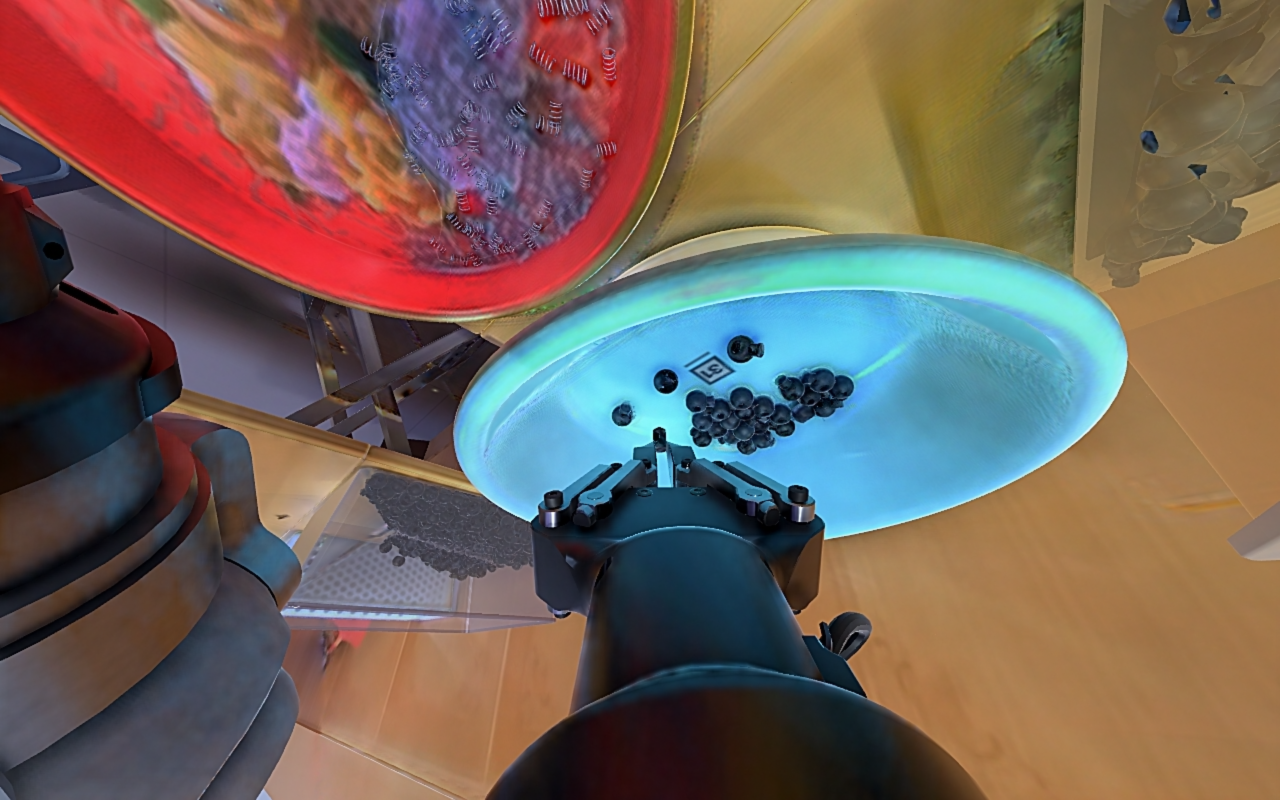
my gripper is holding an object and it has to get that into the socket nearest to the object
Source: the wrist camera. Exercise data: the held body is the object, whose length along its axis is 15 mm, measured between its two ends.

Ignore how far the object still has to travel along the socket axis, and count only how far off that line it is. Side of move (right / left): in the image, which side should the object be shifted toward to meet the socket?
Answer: Right
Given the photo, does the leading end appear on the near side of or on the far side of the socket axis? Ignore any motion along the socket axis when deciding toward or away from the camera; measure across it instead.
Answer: Near side
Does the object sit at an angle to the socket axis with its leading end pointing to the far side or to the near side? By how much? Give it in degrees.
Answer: 3° to the near side
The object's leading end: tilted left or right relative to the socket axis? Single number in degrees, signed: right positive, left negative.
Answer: 0
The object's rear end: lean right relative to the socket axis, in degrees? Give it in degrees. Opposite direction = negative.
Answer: 0
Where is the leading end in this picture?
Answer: (659, 427)
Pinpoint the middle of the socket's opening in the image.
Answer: (666, 389)
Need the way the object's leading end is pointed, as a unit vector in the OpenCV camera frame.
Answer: [-0.02, -0.85, 0.52]
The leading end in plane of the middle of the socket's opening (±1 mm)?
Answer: No
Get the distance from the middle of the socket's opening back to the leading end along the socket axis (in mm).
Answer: 36
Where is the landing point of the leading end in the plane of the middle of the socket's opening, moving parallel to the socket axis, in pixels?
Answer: (657, 382)
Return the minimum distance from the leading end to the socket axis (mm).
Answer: 11
